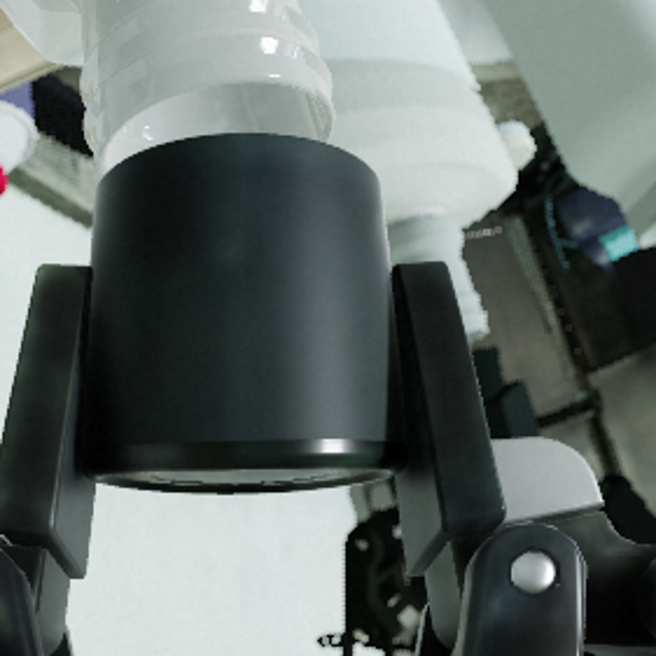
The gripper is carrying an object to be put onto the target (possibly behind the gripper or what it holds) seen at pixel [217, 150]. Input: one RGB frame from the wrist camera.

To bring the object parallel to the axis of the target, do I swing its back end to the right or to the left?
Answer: Right

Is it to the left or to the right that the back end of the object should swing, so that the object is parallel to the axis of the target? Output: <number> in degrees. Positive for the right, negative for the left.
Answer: 11

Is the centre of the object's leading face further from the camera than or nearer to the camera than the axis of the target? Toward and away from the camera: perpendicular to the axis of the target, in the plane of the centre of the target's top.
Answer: Further

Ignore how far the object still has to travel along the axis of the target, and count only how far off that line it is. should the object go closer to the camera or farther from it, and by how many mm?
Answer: closer to the camera, 8.0 mm

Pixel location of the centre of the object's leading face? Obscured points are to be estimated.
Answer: [238, 202]

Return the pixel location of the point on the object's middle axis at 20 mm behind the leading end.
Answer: [240, 333]

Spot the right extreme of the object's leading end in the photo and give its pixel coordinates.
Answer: [380, 191]

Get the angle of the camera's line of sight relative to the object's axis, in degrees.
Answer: 64

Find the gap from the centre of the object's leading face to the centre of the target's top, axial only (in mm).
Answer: 4.8

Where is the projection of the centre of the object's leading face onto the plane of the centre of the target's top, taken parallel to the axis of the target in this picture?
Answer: [231, 174]

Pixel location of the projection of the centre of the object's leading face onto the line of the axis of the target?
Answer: [224, 180]
